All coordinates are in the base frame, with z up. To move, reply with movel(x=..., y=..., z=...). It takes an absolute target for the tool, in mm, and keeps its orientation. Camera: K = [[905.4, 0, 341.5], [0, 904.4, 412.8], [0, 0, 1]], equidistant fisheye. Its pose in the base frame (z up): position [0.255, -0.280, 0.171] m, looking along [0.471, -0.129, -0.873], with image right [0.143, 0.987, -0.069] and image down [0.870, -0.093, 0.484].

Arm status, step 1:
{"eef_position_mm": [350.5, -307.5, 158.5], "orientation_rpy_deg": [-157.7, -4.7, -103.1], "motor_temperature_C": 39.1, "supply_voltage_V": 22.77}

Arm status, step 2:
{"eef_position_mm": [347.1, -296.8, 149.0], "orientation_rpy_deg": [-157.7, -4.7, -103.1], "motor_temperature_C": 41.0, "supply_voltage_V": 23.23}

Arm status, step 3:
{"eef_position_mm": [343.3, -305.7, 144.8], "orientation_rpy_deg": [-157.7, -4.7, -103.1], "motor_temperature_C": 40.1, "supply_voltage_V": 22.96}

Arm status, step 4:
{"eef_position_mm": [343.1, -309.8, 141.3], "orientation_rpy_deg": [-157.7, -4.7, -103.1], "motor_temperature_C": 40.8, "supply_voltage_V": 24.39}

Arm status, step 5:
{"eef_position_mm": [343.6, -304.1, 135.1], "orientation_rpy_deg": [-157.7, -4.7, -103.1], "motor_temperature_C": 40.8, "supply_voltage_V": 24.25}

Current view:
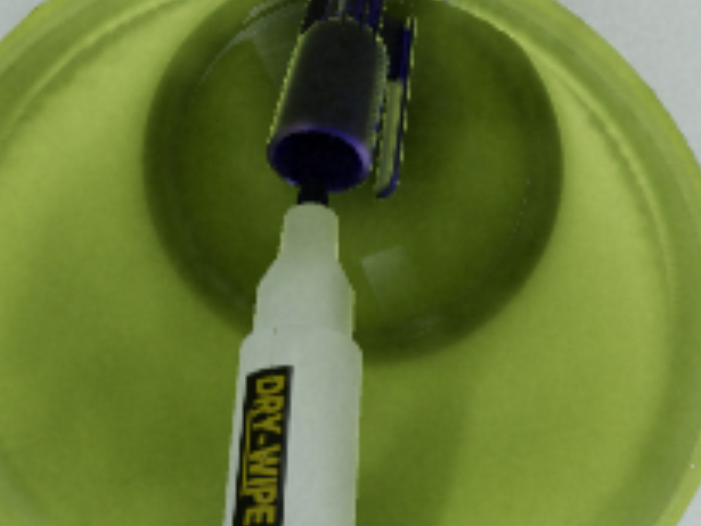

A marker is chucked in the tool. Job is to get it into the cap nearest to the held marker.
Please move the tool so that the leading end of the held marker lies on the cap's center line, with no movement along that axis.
movel(x=344.9, y=-304.6, z=134.1)
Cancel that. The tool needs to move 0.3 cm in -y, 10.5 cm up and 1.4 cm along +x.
movel(x=357.6, y=-307.1, z=240.1)
